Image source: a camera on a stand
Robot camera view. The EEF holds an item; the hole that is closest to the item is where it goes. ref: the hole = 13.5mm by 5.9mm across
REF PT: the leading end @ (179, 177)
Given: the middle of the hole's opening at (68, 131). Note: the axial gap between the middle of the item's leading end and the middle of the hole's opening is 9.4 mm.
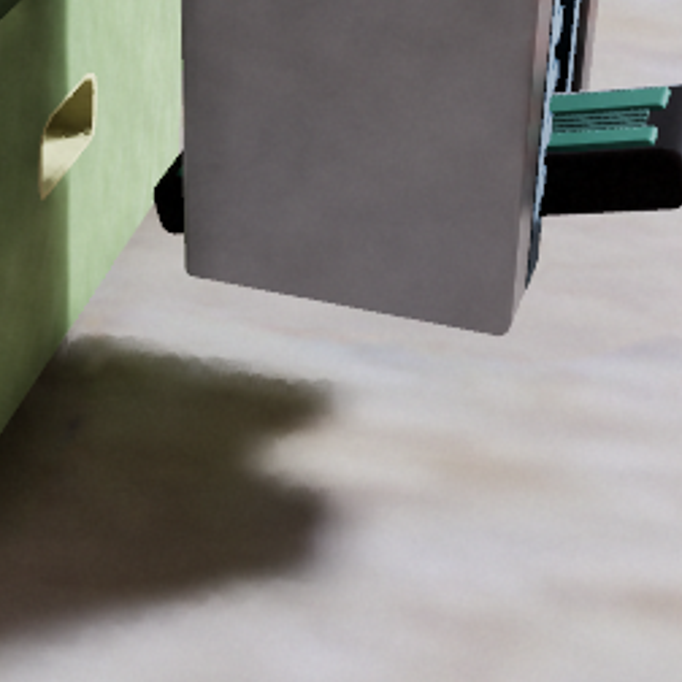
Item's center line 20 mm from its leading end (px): (421, 161)
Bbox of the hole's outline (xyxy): [42, 78, 93, 192]
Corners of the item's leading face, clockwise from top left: (199, 116), (212, 166), (159, 240), (144, 188)
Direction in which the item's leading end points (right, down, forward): [-0.89, 0.07, 0.46]
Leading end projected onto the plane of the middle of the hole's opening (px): (68, 161)
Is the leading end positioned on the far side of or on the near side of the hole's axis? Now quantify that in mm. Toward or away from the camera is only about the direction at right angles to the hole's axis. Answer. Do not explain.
0.9 mm to the far side
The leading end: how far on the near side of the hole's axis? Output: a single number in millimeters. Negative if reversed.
-0.9
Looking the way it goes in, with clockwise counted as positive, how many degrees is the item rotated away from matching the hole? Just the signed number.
-5
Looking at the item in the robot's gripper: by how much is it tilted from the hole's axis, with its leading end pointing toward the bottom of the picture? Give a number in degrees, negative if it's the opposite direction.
11
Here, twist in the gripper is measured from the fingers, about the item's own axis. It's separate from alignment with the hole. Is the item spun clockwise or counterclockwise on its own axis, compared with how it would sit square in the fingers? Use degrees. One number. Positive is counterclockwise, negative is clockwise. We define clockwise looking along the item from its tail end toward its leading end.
1
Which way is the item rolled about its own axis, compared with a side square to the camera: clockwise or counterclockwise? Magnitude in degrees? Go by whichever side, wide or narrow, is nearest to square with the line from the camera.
26° counterclockwise
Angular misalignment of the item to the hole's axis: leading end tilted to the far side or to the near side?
Far side
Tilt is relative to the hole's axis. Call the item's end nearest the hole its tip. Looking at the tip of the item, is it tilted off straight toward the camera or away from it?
Away
